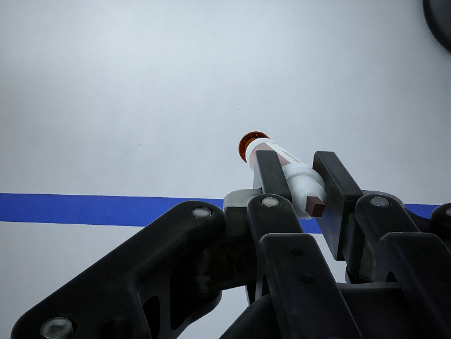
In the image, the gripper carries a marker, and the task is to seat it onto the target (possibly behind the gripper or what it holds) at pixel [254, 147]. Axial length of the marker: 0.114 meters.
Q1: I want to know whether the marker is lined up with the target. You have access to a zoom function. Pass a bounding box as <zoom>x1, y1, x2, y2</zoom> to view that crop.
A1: <zoom>210, 110, 310, 210</zoom>
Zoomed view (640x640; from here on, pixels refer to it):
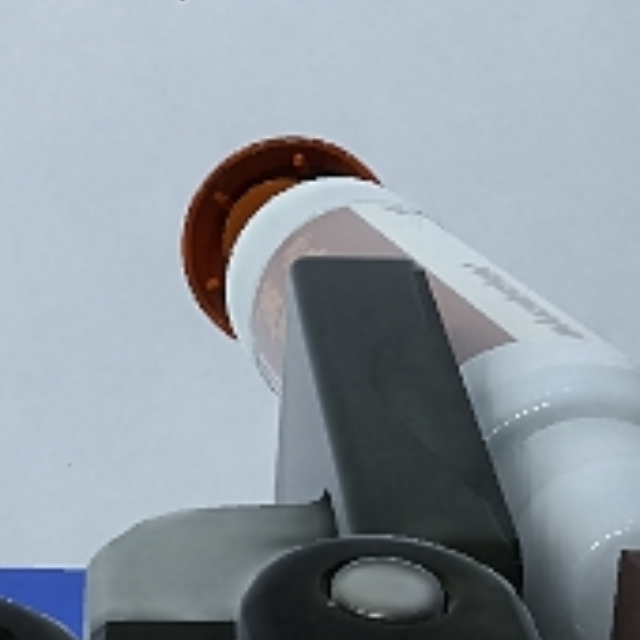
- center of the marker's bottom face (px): (335, 286)
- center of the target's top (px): (283, 239)
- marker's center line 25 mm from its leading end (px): (383, 335)
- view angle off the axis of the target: 8 deg
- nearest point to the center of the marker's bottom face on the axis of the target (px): (277, 233)
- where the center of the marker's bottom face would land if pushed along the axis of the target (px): (339, 291)

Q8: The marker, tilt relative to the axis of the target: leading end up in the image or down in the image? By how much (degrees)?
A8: 13 deg up

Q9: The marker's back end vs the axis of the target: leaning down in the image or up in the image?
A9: down

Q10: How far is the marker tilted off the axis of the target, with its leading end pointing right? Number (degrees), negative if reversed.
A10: -13

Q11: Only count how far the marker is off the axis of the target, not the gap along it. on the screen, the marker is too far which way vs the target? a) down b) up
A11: a
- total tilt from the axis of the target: 18 deg
